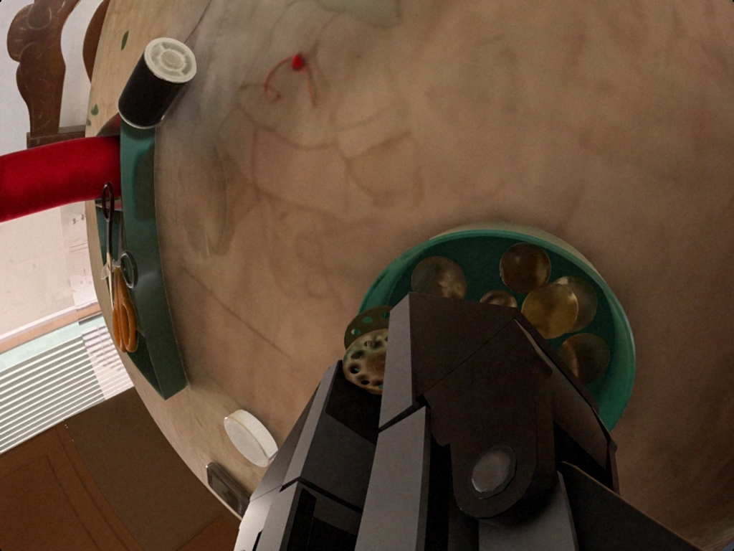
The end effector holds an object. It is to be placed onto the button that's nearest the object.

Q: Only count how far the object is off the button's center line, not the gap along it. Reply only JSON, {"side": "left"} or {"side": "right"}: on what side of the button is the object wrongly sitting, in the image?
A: {"side": "left"}

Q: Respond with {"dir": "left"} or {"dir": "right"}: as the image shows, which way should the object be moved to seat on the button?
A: {"dir": "right"}

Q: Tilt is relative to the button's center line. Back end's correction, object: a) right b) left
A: b

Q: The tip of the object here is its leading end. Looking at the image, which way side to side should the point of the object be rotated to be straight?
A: Right

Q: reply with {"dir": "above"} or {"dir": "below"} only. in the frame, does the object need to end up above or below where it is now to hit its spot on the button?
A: {"dir": "above"}

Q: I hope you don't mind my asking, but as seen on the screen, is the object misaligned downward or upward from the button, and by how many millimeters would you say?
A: Downward, 9.1 mm

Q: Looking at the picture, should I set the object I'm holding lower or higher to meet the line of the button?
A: higher

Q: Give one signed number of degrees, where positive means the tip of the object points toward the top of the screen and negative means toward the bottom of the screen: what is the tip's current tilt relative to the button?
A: 8

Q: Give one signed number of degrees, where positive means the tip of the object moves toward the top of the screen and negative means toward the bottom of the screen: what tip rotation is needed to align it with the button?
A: -8
